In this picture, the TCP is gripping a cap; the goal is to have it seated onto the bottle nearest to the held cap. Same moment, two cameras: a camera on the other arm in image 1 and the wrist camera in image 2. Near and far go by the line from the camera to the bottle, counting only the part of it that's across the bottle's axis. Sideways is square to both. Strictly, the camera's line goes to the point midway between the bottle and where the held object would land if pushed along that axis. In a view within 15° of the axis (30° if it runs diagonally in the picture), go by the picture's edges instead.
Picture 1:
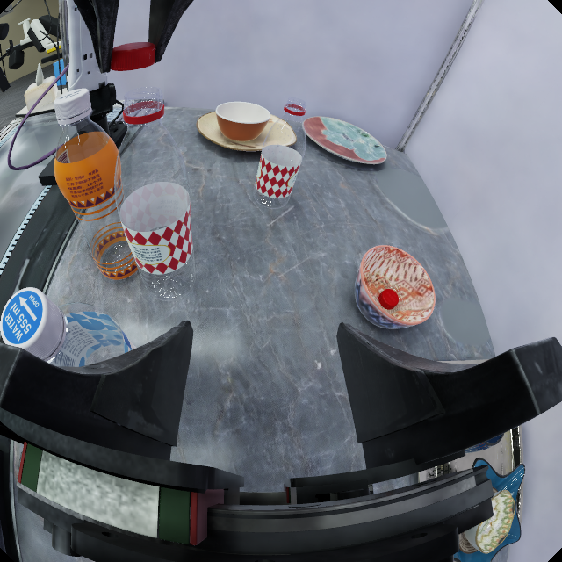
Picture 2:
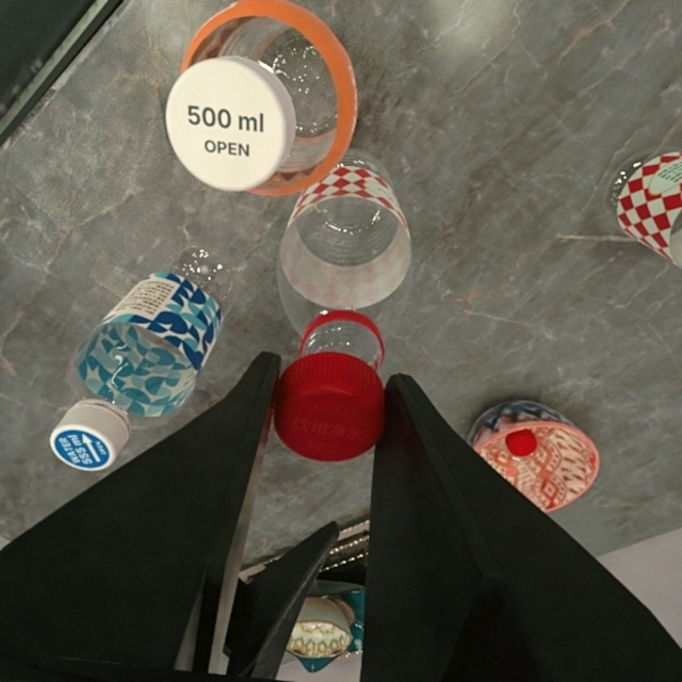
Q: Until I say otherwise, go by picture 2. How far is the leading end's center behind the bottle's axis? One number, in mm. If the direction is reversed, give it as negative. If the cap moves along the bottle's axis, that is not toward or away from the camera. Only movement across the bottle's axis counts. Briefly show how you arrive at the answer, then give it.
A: Picture 2: leading end at [330, 394], bottle at [341, 375]
Picture 1: leading end at [132, 64], bottle at [142, 92]
Let g be the gap along the axis, d the offset away from picture 2's camera, and s the offset to the right in picture 2
s ≈ -2.9 mm
In picture 2 it looks 5.2 mm out along the axis: 0.59 g + 0.81 d + 0.01 s = 5.2
In picture 1 it looks 20.0 mm out along the axis: 0.95 g - 0.28 d + 0.14 s = 20.0
Solving: g = 19.3 mm, d = -7.6 mm
So: -7.6
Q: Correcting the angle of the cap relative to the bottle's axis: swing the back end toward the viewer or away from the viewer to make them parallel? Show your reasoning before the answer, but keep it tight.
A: Leading end at [330, 394]
10 mm back along its center line: [329, 421]
If it were straight, that would be at [328, 419]
The difference has a component of 1.8 px away from the viewer
At about 3.03 px/mm, that's 1.8 / 3.03 = 0.6 mm
Its back end leans asin(0.6 / 10) = 3° that way, so its leading end points toward the viewer
So: Toward
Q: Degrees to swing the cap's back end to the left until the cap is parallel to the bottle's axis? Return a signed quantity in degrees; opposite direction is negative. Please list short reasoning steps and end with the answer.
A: Leading end at [330, 394]
10 mm back along its center line: [329, 421]
If it were straight, that would be at [328, 419]
The difference has a component of 0.3 px to the right
At about 4.0 px/mm, that's 0.3 / 4.0 = 0.1 mm
Its back end leans asin(0.1 / 10) = 1° that way, so its leading end points to the left
So: +1
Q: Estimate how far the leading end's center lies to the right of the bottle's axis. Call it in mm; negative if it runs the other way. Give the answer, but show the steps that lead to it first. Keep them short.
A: Leading end at [330, 394], bottle at [341, 375]
Gap along the axis ≈ 19.2 mm
Pushed straight on, it lands at [333, 354]
Its miss has a component of 9.3 px to the left
Scale that way ≈ 3.24 px/mm
Offset = 9.3 / 3.24 = 2.9 mm
So: -2.9
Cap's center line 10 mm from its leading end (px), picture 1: [132, 49]
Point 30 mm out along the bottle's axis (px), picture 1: [142, 48]
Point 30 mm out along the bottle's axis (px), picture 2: [338, 444]
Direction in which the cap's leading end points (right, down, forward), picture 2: [0.02, -0.58, 0.82]
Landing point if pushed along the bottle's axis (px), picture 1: [133, 91]
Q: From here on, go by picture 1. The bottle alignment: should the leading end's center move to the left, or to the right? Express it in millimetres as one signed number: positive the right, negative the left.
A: +5.9
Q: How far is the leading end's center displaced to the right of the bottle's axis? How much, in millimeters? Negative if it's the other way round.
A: -5.9
